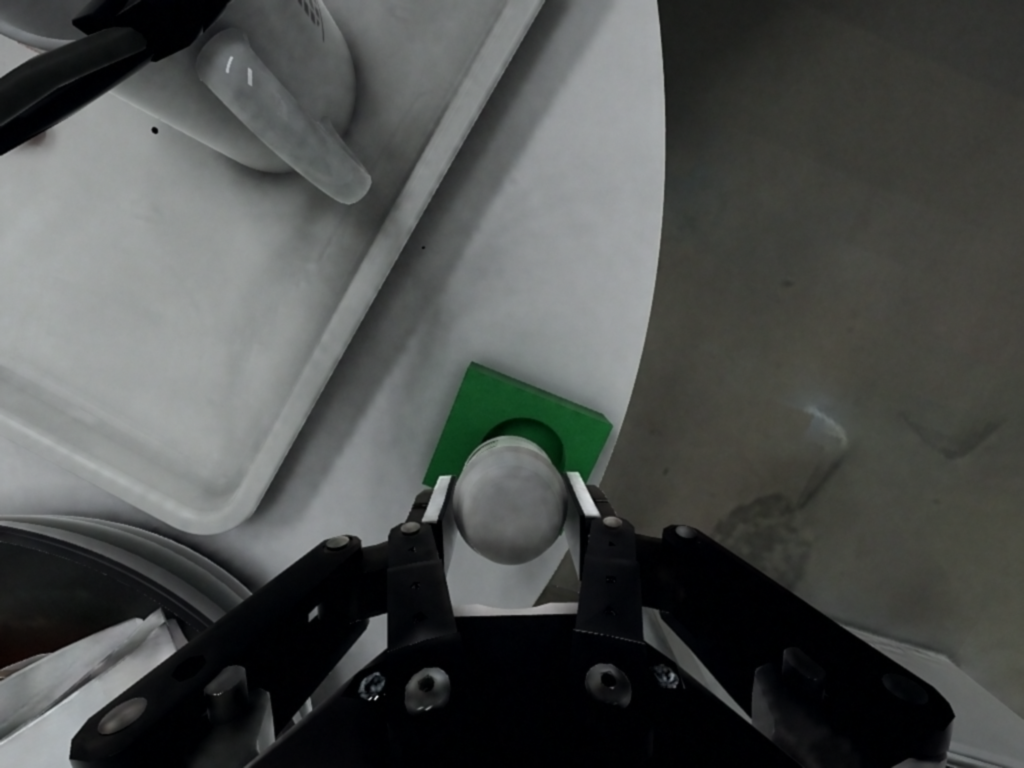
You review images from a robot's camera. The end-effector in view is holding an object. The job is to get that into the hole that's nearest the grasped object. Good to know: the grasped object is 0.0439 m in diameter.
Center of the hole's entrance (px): [521, 460]
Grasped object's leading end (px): [508, 483]
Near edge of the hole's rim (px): [519, 417]
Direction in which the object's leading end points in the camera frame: [-0.02, 0.11, 0.99]
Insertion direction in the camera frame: [-0.01, -0.19, 0.98]
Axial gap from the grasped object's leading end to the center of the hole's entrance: 24.1 mm
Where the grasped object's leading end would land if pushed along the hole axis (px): [508, 463]
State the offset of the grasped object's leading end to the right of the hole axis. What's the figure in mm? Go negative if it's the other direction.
-6.8
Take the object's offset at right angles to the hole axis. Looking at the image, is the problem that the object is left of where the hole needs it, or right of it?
It's left of it.
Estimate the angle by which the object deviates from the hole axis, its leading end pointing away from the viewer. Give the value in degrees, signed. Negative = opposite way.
+17
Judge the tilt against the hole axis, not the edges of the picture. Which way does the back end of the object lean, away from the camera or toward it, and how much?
Toward the camera, 17 degrees.
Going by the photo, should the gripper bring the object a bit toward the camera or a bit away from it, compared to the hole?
A bit toward the camera, 1.4 mm.
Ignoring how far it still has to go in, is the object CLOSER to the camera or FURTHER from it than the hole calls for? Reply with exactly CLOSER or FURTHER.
FURTHER
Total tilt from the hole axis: 17°
